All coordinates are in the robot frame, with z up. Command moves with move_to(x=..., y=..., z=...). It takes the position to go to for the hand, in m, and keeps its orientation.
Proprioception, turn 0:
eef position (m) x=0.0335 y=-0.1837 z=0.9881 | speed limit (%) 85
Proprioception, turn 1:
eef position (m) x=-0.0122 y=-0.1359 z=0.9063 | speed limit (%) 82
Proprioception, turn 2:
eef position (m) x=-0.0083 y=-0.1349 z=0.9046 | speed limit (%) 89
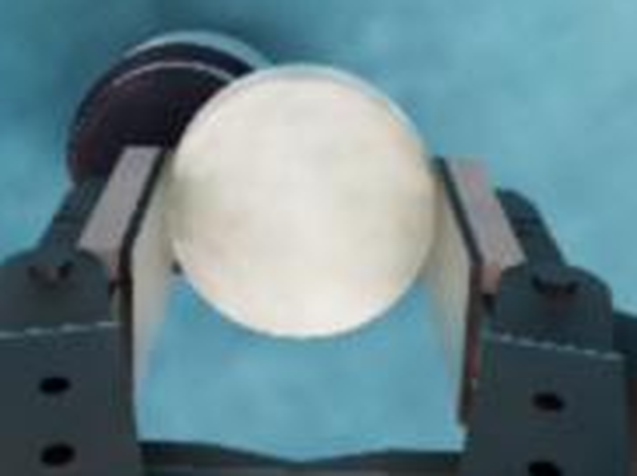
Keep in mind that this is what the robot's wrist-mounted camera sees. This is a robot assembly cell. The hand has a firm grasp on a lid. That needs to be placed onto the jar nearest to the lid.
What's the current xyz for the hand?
x=-0.0083 y=-0.1349 z=0.9046
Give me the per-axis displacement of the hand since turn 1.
x=0.0039 y=0.0010 z=-0.0017
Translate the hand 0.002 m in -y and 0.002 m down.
move_to(x=-0.0083, y=-0.1369, z=0.9026)
